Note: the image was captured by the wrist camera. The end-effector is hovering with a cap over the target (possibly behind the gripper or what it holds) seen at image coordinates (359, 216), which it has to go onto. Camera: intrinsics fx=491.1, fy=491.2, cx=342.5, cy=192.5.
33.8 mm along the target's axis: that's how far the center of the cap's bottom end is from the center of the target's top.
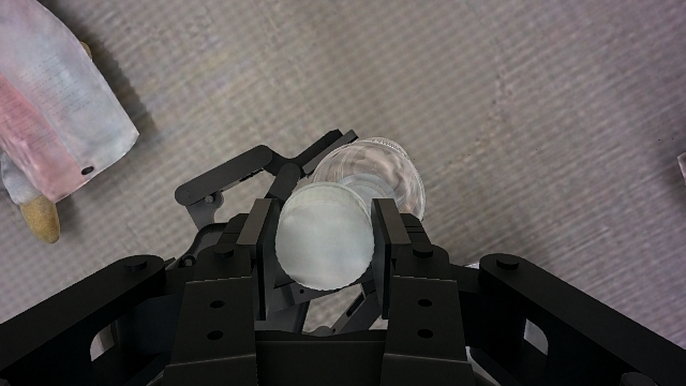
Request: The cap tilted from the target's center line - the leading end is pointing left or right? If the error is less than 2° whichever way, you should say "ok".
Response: Left
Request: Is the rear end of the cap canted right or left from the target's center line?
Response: Right
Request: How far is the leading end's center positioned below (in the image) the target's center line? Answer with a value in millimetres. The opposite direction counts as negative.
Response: -2.6
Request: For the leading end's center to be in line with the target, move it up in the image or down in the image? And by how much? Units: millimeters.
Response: 2.6 mm down
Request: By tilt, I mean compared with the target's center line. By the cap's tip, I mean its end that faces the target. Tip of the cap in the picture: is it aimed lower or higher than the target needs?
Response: higher
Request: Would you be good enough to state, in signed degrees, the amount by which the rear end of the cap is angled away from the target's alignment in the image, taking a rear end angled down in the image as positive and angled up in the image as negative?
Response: +12°
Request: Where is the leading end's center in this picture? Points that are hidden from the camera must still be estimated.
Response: (325, 226)
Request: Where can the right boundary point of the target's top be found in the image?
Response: (391, 216)
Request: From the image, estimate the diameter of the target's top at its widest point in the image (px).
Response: 64
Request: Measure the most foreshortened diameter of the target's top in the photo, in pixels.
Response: 61
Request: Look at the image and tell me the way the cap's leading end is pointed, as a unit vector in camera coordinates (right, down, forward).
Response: [-0.01, -0.33, 0.94]
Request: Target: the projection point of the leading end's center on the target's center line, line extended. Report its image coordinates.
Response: (352, 234)
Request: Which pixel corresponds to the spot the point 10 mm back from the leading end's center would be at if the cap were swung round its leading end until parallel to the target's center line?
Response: (320, 232)
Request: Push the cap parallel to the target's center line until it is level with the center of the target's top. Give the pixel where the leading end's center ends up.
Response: (336, 209)
